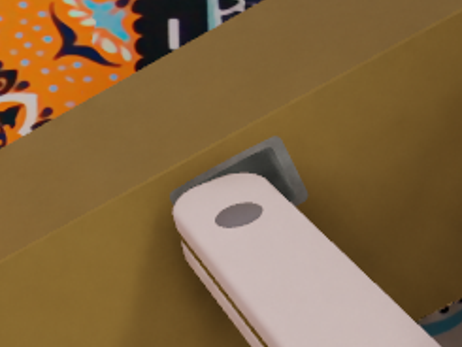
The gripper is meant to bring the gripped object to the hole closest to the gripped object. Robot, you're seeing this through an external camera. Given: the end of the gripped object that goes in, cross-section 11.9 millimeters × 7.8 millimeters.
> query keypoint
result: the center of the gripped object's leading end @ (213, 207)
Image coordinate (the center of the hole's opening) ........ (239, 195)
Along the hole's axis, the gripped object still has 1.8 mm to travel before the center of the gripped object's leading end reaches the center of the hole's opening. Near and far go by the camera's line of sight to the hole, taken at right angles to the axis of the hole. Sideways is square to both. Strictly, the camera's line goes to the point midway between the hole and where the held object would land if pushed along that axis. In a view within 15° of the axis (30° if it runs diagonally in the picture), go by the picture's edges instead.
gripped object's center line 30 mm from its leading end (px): (312, 318)
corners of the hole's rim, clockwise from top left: (179, 193), (270, 144), (297, 198), (208, 245)
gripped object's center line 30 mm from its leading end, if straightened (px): (274, 329)
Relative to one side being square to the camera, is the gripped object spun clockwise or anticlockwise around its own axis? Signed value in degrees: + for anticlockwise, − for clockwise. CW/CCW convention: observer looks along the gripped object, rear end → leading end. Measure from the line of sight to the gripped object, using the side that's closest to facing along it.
-23
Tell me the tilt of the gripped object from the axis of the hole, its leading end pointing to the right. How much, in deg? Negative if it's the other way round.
-7
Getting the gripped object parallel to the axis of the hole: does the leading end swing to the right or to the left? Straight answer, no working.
right
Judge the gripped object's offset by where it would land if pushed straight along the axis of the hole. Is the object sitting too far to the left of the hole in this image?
Yes
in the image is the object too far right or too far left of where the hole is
too far left
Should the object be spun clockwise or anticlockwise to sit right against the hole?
anticlockwise
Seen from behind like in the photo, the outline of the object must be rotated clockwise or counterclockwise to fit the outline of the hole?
counterclockwise
